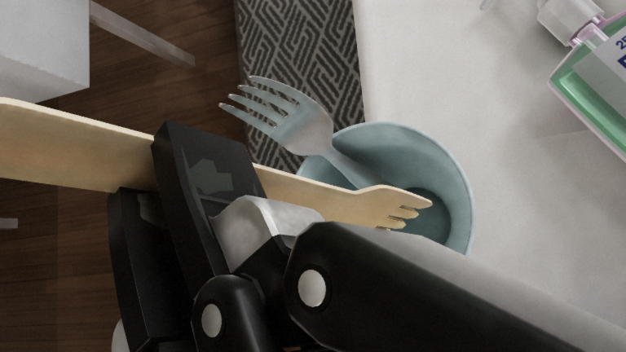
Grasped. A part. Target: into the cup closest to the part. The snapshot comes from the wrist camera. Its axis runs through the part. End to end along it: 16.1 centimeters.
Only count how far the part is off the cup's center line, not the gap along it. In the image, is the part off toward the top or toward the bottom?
Bottom
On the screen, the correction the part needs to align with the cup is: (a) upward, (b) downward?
(a) upward
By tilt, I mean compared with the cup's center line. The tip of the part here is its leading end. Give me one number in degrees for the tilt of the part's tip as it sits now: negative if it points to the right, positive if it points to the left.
-18°
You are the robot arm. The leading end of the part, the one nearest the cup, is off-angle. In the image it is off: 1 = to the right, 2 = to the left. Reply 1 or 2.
1
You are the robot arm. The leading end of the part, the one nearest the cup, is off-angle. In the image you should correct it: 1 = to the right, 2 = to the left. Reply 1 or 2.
2
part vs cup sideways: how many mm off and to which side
17 mm, right
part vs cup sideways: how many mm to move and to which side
17 mm, left
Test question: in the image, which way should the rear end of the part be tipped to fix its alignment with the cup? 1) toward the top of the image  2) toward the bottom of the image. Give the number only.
2
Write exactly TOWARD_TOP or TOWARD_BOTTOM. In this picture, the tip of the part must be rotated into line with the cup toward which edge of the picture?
TOWARD_TOP
